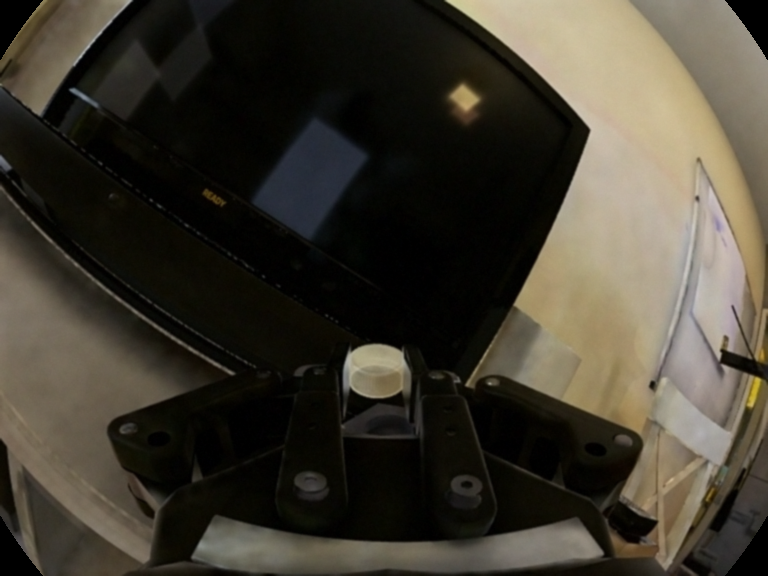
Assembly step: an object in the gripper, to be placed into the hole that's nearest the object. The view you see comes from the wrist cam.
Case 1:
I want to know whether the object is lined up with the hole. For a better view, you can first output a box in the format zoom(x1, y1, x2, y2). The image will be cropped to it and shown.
zoom(300, 320, 470, 490)
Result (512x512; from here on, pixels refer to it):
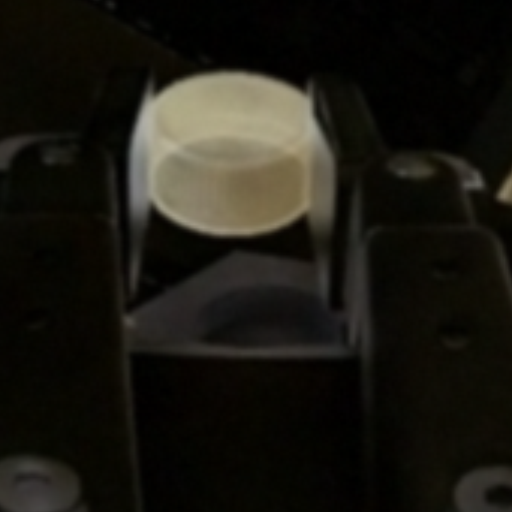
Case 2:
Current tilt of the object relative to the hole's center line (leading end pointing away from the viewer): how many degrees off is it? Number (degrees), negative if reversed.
+1
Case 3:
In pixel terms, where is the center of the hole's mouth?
(264, 337)
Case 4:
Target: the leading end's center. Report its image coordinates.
(231, 181)
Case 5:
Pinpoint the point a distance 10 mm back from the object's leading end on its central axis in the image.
(233, 129)
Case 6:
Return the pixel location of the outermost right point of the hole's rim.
(345, 330)
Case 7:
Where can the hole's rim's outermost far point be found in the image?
(260, 284)
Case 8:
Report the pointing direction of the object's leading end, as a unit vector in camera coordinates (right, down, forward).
[-0.04, 0.94, 0.34]
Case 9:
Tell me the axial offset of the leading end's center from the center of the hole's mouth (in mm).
35
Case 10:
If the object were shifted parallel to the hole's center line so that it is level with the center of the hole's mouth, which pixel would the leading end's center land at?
(244, 335)
